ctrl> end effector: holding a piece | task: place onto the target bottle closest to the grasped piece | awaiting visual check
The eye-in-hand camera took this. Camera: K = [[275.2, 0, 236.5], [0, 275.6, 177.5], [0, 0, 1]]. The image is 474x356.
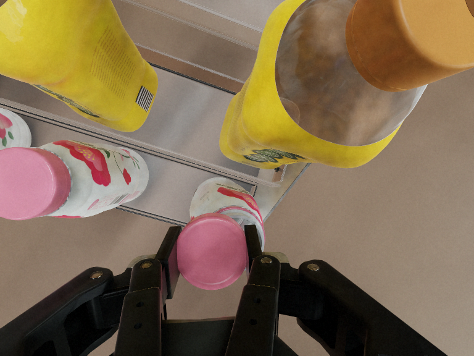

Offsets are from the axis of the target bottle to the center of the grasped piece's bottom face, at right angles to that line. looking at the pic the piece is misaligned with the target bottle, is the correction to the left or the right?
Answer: to the right
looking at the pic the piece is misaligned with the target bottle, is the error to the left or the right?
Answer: to the left
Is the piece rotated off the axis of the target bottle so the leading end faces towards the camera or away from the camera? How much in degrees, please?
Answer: 3° away
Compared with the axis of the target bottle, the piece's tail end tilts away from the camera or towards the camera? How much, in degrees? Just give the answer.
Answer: 3° towards
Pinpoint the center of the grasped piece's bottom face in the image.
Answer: (212, 247)
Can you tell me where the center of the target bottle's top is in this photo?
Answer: (236, 243)
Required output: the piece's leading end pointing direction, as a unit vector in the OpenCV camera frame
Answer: [-0.03, -0.01, 1.00]
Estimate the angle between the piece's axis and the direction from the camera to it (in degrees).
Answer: 15
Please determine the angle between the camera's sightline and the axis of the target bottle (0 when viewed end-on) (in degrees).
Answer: 17
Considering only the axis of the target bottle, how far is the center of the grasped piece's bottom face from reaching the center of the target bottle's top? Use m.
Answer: 0.004 m
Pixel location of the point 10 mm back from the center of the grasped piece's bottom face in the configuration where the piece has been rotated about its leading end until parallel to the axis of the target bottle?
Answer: (213, 253)
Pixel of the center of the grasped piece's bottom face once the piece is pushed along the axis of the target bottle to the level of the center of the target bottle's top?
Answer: (212, 245)
